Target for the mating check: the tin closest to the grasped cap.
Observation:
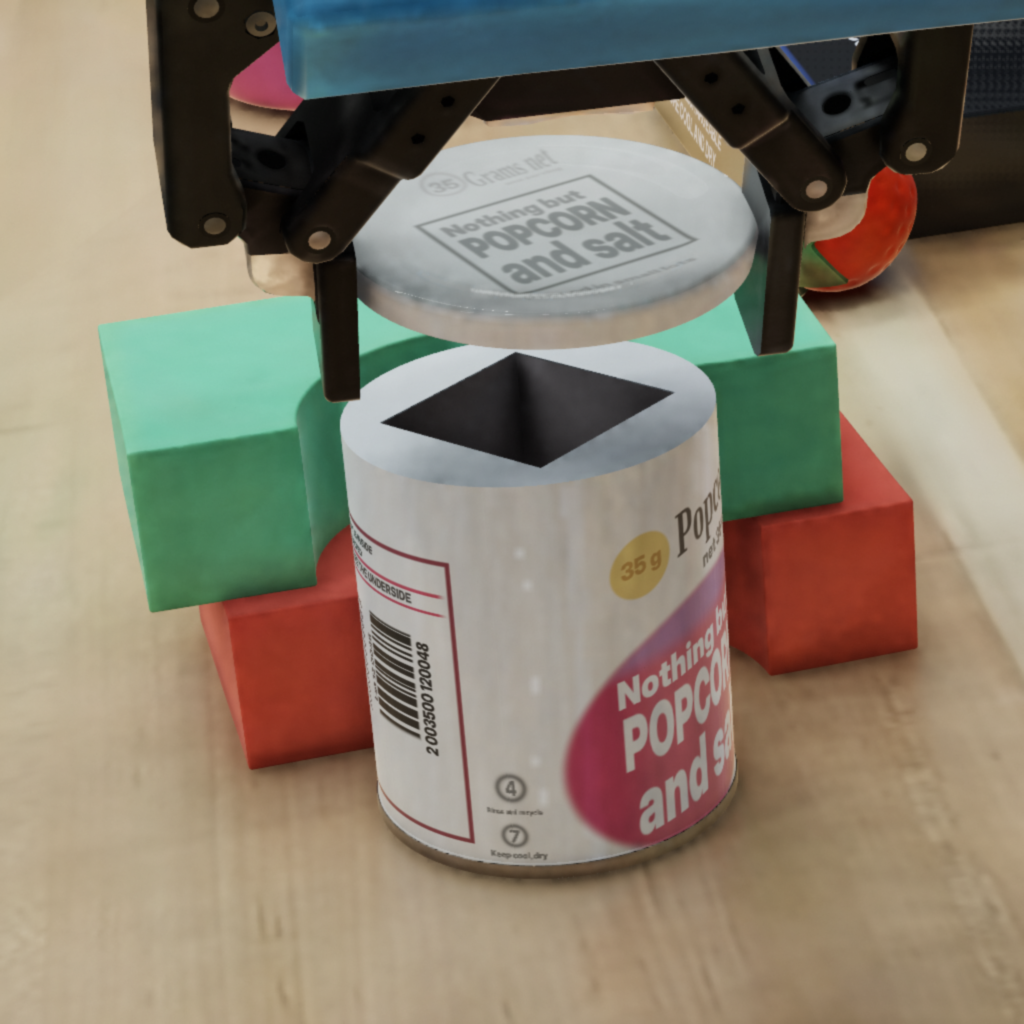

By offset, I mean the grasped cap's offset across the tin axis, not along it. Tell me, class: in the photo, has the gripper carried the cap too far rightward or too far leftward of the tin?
It has carried it too far rightward.
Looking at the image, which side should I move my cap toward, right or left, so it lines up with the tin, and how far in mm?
Left, 6.3 mm
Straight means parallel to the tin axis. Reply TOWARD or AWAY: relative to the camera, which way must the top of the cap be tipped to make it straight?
AWAY
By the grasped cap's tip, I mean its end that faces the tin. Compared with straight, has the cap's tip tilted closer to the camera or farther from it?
Farther from the camera.
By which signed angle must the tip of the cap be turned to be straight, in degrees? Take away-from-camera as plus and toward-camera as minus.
-5°
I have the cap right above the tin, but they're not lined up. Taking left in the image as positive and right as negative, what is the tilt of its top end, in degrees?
-3°
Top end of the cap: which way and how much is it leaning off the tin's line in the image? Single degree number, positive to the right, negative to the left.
3°
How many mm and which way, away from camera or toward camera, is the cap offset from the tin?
11.3 mm toward the camera.
